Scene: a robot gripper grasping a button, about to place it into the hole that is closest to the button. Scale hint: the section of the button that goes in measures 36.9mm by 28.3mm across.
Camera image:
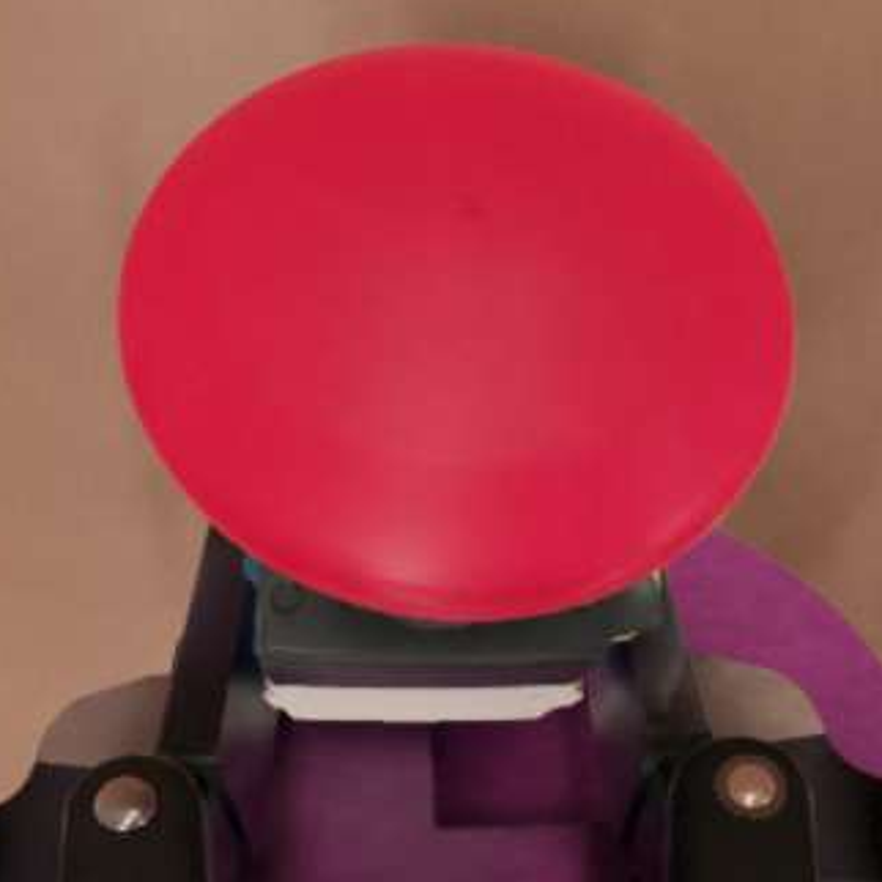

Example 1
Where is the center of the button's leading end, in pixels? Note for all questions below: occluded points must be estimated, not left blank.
x=415, y=622
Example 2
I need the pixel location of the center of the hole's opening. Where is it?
x=576, y=725
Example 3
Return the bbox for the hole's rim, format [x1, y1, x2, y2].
[426, 636, 740, 828]
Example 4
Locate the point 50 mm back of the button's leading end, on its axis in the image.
x=437, y=464
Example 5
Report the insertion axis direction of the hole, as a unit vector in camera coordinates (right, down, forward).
[-0.01, 0.87, 0.49]
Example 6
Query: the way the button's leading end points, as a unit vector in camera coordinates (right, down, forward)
[0.02, 0.54, 0.84]
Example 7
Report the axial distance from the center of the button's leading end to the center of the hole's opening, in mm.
7 mm
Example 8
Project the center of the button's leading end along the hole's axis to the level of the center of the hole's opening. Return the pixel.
x=412, y=653
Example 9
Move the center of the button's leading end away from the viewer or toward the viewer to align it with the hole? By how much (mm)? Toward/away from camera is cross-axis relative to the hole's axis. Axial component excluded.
Toward, 8 mm
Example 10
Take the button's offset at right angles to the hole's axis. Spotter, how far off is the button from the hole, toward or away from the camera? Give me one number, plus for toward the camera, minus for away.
-8 mm
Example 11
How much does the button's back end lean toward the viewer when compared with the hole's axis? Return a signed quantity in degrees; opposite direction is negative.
+27.7
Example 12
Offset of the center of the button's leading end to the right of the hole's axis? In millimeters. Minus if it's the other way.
-24
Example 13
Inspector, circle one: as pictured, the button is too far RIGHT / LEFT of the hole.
Left
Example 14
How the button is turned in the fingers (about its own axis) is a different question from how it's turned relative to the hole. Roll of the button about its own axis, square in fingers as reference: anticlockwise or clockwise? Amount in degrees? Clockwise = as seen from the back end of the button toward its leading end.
Clockwise, 0.9°
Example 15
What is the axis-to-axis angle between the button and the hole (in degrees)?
28.1°
